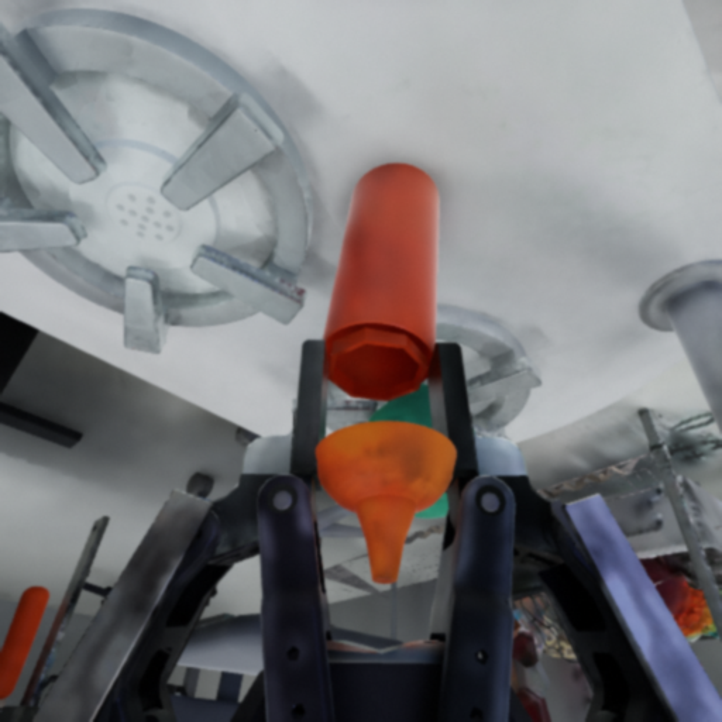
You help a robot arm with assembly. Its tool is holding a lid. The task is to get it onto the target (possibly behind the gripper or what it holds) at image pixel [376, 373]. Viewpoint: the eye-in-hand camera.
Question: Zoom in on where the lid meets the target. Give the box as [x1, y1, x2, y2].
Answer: [140, 230, 580, 670]
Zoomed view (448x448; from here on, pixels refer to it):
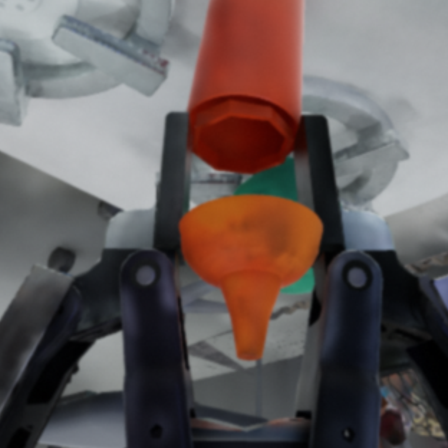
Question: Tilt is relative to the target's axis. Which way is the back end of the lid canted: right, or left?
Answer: It's canted right.
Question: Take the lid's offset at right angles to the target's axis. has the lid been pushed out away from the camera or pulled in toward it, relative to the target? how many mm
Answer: pulled in toward the camera, 3.1 mm
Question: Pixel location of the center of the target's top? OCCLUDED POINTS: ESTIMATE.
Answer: (241, 146)
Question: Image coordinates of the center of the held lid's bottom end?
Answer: (249, 231)
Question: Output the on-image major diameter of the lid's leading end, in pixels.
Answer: 145
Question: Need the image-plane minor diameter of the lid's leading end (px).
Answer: 69
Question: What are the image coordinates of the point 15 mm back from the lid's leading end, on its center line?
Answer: (252, 291)
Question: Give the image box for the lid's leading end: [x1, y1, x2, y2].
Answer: [177, 192, 322, 262]
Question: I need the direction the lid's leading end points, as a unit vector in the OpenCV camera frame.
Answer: [-0.01, -0.77, 0.63]
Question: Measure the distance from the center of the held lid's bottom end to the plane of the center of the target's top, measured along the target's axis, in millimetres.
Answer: 28.6
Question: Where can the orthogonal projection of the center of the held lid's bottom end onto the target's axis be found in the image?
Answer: (239, 237)
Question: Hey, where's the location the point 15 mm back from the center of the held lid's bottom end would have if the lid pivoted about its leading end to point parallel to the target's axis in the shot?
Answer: (249, 291)
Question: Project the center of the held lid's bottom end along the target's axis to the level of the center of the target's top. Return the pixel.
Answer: (250, 139)
